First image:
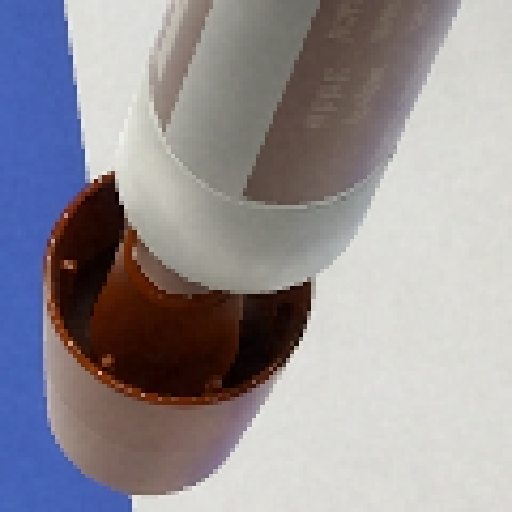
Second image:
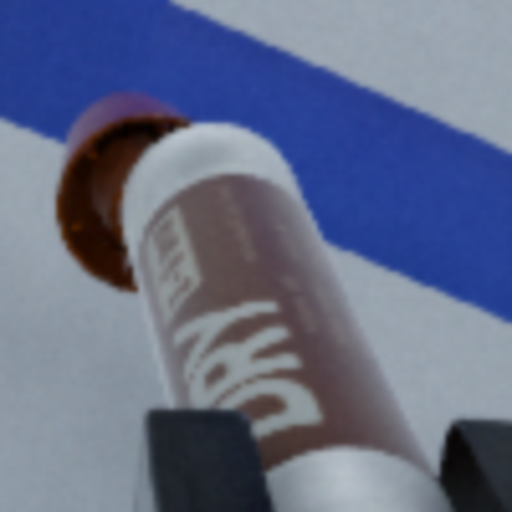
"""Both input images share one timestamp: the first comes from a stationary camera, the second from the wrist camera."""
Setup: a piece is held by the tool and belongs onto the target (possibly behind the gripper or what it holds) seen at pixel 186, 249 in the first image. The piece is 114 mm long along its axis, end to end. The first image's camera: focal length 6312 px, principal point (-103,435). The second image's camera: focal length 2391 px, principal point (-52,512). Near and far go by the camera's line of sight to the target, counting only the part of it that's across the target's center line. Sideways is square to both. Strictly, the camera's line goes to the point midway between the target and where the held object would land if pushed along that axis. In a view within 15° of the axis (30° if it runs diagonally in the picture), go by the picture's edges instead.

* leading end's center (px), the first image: (242,175)
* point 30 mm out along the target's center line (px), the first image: (236,64)
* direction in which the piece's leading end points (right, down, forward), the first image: [-0.09, 0.32, 0.94]
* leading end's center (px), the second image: (208,207)
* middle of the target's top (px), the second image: (152,217)
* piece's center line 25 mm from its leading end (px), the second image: (238,291)
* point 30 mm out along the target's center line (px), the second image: (184,299)
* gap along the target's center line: 3.4 mm
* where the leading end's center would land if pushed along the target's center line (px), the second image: (204,199)
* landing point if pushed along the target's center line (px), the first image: (236,195)
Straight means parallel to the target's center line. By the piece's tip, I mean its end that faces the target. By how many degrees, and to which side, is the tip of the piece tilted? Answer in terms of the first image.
2° to the left
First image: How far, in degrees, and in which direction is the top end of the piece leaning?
2° to the right
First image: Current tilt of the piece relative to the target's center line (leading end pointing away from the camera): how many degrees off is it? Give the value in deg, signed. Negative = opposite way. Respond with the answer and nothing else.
3
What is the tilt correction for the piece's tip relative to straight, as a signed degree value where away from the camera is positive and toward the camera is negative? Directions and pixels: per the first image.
-3°
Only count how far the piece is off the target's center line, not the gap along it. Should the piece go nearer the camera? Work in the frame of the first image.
Yes
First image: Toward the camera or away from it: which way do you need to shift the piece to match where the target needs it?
Toward
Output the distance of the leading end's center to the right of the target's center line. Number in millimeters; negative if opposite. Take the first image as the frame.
2.3
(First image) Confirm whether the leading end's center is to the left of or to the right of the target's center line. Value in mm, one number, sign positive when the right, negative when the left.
2.3
